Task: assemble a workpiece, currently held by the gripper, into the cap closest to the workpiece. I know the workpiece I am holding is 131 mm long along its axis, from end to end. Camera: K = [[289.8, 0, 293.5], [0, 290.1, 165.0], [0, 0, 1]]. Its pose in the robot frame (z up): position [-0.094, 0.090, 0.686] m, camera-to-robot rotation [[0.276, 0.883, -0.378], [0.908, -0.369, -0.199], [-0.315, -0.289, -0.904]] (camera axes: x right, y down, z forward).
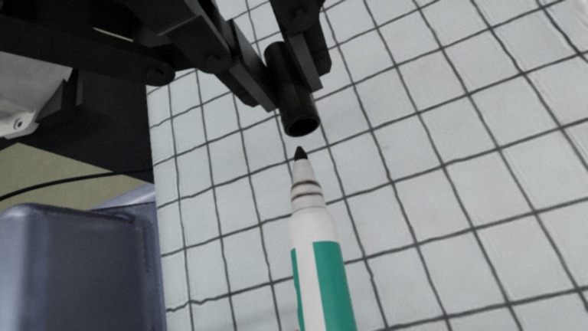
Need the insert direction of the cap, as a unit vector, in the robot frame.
[-1.00, 0.00, -0.01]
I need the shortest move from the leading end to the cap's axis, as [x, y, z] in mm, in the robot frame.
[0.1, 3.4, -4.3]
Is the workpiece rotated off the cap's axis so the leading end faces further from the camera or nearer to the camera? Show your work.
If it were straight, the workpiece would be seen about 64° from end-on
It's seen about 55° from end-on
Its back end leans 64 - 55 = 9° nearer to the camera, so its leading end points further from the camera
Answer: further
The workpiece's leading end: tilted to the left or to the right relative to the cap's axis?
right
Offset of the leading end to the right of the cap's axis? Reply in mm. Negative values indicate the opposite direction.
-4.0
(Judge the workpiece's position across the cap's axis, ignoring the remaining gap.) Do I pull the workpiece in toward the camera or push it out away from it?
Push it out away from the camera, 3.7 mm.
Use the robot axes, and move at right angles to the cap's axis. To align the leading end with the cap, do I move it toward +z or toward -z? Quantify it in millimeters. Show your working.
Move to the right ≈ 4.0 mm, along [0.00, 0.99, -0.16]
Move further from the camera ≈ 3.7 mm, along [0.01, -0.16, -0.99]
z: 4.0 × -0.16 + 3.7 × -0.99 = -4.3 mm
Answer: 4.3 mm -z
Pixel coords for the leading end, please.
(299, 146)
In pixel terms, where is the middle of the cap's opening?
(303, 127)
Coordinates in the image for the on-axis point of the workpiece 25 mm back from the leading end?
(308, 204)
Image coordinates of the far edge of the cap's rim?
(305, 134)
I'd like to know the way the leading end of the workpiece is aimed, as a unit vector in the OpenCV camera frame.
[-0.12, -0.84, 0.53]
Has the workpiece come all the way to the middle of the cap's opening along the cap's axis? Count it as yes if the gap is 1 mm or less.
no
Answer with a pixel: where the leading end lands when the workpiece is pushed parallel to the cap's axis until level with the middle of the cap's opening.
(292, 126)
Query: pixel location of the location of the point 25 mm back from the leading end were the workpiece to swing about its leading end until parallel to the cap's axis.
(318, 205)
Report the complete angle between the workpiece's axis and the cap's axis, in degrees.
12
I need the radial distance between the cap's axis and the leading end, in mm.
5.5
